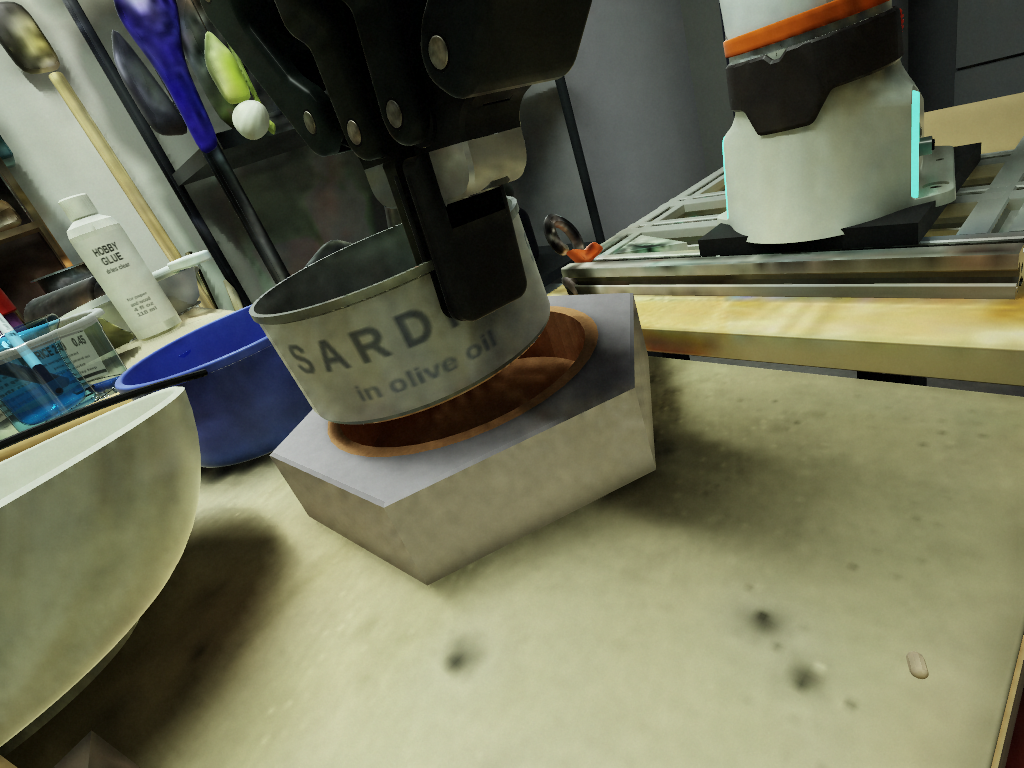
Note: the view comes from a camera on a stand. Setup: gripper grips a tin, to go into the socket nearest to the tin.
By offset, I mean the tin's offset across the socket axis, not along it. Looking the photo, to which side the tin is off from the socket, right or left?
Left

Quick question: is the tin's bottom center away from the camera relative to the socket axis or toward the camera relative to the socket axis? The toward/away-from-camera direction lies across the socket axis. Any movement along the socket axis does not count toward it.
Away

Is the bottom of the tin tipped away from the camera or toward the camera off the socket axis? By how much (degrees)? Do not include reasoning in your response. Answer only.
Away, 1.3 degrees
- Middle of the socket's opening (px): [460, 368]
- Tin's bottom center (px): [432, 350]
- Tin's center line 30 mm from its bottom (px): [392, 264]
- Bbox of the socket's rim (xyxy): [340, 311, 585, 447]
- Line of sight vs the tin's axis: 69.9 degrees
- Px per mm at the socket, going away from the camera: 1.1

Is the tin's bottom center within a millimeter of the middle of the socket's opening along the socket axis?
No
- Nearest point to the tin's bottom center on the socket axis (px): [452, 347]
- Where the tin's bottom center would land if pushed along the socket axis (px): [441, 370]
